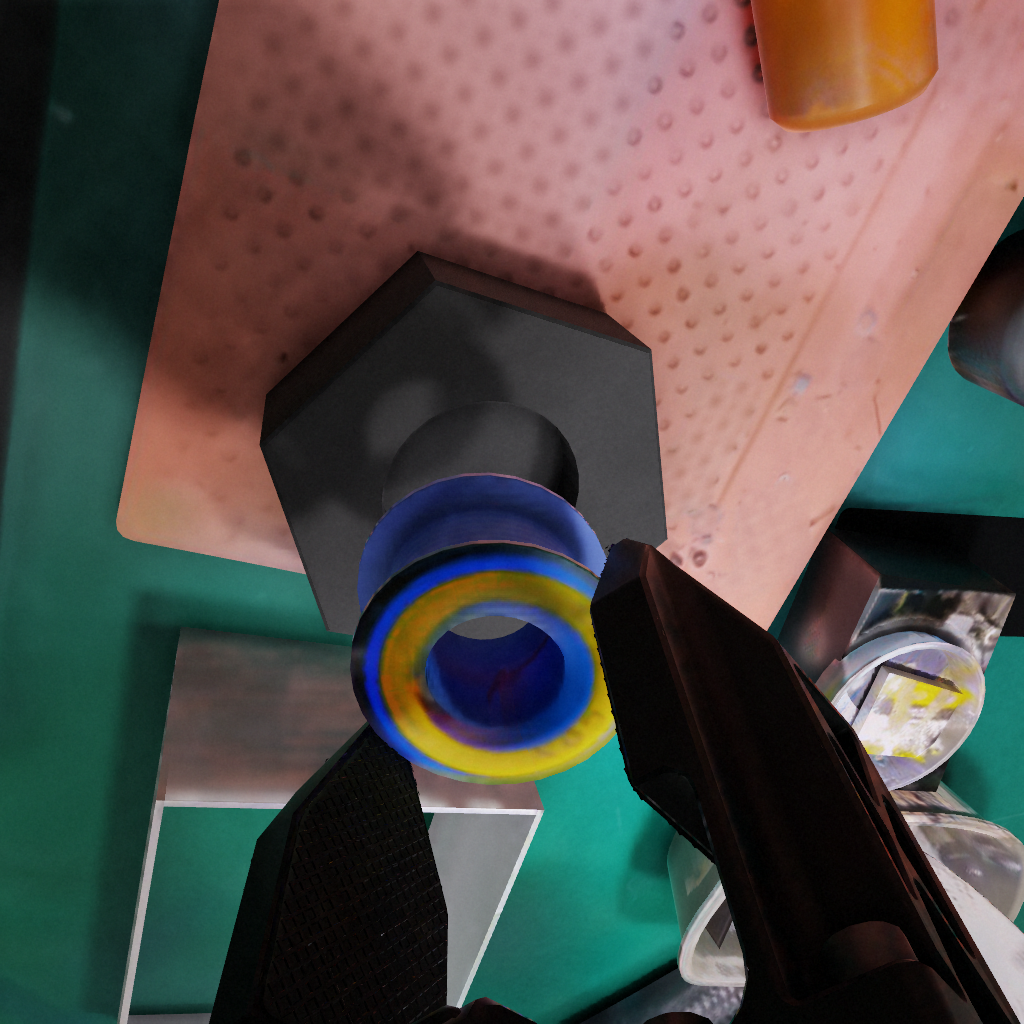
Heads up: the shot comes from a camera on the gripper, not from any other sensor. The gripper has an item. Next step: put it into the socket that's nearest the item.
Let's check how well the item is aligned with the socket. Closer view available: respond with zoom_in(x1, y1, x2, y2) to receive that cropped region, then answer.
zoom_in(150, 270, 750, 870)
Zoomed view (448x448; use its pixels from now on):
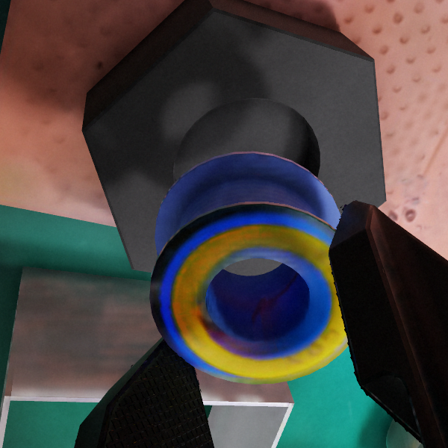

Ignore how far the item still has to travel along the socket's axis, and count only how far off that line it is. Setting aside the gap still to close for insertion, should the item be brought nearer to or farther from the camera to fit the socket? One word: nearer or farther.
farther

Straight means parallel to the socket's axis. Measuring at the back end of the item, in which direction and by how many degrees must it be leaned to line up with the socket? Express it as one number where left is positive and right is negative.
-12°

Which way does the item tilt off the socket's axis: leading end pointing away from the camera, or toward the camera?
Away

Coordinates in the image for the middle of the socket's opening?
[248, 169]

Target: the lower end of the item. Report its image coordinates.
[249, 238]

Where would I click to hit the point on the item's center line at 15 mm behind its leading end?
[245, 277]

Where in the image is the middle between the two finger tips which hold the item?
[255, 280]

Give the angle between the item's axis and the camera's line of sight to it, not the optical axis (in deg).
33

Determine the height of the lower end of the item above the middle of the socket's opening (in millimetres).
41

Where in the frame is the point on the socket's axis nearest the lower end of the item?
[280, 247]

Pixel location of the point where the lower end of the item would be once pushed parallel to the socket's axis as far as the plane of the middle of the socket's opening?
[222, 160]

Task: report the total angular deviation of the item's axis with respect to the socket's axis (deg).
13
